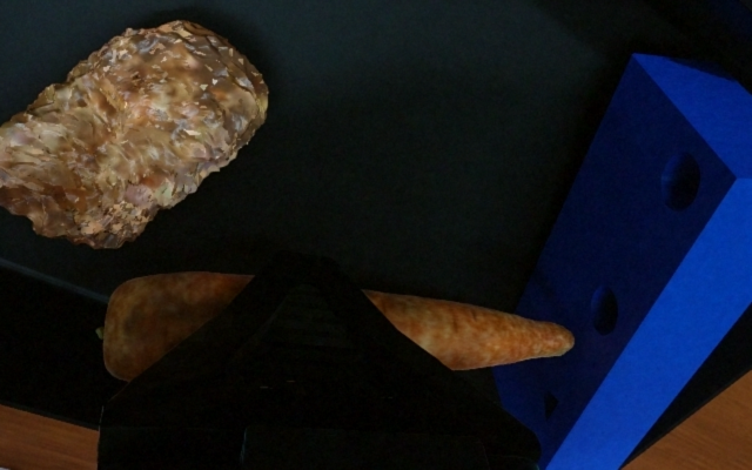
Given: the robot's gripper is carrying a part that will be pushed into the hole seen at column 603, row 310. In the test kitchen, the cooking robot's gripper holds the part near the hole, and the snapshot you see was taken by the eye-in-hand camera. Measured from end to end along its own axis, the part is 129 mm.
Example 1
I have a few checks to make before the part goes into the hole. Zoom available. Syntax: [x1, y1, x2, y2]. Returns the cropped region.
[400, 180, 670, 450]
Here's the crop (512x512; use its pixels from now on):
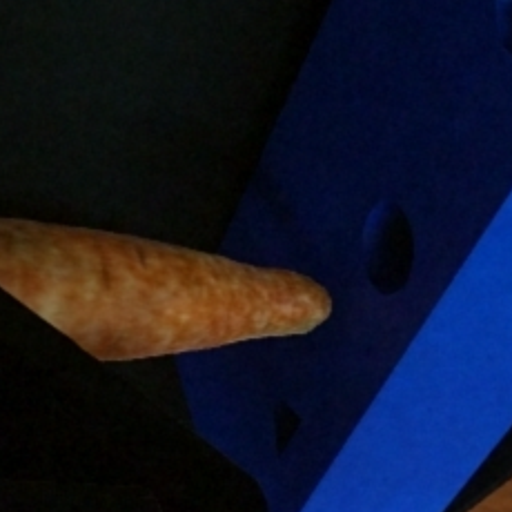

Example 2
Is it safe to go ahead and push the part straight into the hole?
No. Tilt the part's tail end 6 deg away from the camera, pivoting on its leading end. Shift the part 8.5 mm up in the image and 14.6 mm toward the camera. Then push it straight in.

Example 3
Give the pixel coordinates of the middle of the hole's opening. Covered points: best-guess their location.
[387, 246]

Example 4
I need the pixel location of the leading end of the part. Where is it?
[329, 303]

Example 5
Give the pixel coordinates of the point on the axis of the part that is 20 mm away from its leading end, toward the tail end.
[212, 301]

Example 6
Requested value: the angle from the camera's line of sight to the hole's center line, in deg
59 deg

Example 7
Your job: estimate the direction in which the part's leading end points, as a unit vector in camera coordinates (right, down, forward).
[0.95, 0.07, 0.29]

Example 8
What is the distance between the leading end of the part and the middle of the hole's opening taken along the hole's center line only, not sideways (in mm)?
1.4 mm

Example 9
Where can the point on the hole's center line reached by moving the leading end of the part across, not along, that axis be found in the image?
[377, 246]

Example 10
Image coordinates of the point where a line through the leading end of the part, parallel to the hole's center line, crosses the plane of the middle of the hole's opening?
[337, 304]

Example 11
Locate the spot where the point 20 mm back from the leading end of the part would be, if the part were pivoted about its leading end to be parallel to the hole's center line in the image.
[206, 301]

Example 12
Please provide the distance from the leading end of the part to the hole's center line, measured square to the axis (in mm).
16.9 mm
